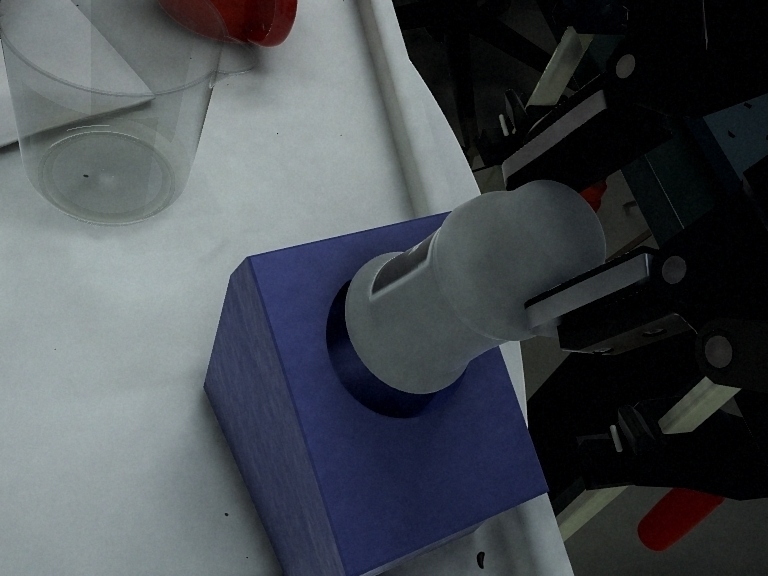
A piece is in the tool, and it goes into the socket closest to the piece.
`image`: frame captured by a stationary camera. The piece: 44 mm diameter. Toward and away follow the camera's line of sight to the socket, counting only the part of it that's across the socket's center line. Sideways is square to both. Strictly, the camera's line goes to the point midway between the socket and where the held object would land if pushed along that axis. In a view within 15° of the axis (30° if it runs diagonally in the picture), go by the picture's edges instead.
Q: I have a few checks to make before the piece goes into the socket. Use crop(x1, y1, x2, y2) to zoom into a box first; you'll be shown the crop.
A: crop(170, 50, 610, 490)
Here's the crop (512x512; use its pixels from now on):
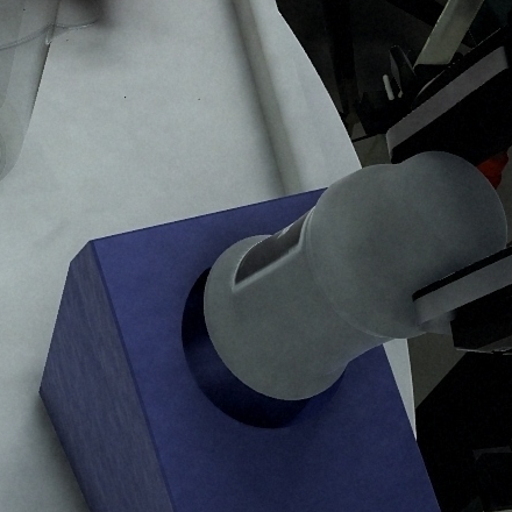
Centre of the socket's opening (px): [268, 336]
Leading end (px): [277, 317]
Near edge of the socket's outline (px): [191, 373]
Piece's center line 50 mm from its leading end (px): [397, 246]
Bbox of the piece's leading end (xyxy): [201, 239, 347, 400]
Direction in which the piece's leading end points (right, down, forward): [-0.50, 0.34, 0.80]
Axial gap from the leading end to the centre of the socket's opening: 9.6 mm
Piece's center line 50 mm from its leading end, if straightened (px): [377, 268]
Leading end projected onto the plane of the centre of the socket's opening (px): [262, 325]

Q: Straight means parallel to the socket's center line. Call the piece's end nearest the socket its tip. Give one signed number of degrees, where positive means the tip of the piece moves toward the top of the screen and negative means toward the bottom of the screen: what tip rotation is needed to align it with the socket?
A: 3

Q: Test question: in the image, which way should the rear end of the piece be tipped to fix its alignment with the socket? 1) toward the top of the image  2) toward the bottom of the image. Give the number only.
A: 2

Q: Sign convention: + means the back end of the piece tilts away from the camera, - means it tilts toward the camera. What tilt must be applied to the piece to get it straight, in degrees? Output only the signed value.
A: -9
